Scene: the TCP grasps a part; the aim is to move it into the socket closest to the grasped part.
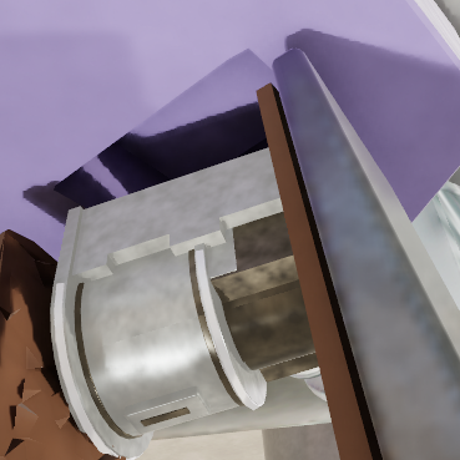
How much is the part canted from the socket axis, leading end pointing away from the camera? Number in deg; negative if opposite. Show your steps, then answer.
If it were straight, the part would be seen about 54° from end-on
It's seen about 43° from end-on
Its tail end leans 54 - 43 = 11° closer to the camera, so its leading end points farther from the camera
Answer: 11
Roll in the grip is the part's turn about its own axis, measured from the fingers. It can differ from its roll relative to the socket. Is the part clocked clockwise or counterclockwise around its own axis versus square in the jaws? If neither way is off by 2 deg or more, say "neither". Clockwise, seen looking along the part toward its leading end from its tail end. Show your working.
Across its leading end, its midline runs from (111, 273) to (335, 201)
Square in the fingers, that would run from (126, 289) to (325, 182)
So it's rolled about 13° clockwise
Answer: Clockwise
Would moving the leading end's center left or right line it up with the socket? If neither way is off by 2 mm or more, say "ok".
ok
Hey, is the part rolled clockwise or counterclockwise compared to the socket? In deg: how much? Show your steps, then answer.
Across its leading end, its midline runs from (111, 273) to (335, 201)
Matched to the socket, that would run from (137, 298) to (314, 170)
So it's rolled about 22° clockwise
Answer: Clockwise, 22 deg
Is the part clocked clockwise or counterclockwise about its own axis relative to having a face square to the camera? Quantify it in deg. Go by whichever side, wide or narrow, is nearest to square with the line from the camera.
Counterclockwise, 16 deg
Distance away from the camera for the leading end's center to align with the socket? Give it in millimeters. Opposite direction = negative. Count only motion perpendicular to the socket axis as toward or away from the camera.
-8.5
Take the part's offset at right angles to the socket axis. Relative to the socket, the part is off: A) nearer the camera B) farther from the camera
B
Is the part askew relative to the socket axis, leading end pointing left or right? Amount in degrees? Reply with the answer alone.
0 deg
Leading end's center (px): (221, 238)
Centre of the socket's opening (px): (213, 174)
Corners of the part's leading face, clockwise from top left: (68, 210), (310, 128), (356, 262), (148, 327)
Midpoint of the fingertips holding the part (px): (185, 217)
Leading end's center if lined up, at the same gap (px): (215, 203)
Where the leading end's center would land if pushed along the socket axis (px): (218, 209)
